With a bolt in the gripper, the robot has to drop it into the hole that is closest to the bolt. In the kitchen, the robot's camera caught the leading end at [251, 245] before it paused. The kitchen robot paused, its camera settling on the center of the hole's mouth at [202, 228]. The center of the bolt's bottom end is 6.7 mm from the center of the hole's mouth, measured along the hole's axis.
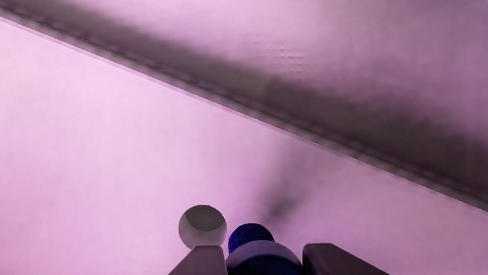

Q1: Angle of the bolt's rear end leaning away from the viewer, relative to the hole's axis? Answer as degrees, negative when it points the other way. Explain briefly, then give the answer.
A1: If it were straight, the bolt would be seen about 17° from end-on
It's seen about 15° from end-on
Its rear end leans 17 - 15 = 2° toward the viewer, so its leading end points away from the viewer
So: -2

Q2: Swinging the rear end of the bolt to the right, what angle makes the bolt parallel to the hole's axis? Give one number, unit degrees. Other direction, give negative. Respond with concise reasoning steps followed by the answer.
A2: Leading end at [251, 245]
10 mm back along its center line: [255, 261]
If it were straight, that would be at [252, 263]
The difference has a component of 3.3 px to the right
At about 6.17 px/mm, that's 3.3 / 6.17 = 0.5 mm
Its rear end leans asin(0.5 / 10) = 3° that way, so its leading end points to the left
So: -3

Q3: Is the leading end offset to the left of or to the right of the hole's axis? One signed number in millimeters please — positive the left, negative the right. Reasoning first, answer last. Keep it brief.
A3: Leading end at [251, 245], hole at [202, 228]
Gap along the axis ≈ 6.7 mm
Pushed straight in, it lands at [250, 234]
Its miss has a component of 47.7 px to the right
Scale that way ≈ 5.38 px/mm
Offset = 47.7 / 5.38 = 8.9 mm
So: -8.9
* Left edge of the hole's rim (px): [178, 227]
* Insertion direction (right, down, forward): [0.10, -0.07, 0.99]
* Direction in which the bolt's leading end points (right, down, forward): [0.05, -0.03, 1.00]
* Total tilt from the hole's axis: 4°
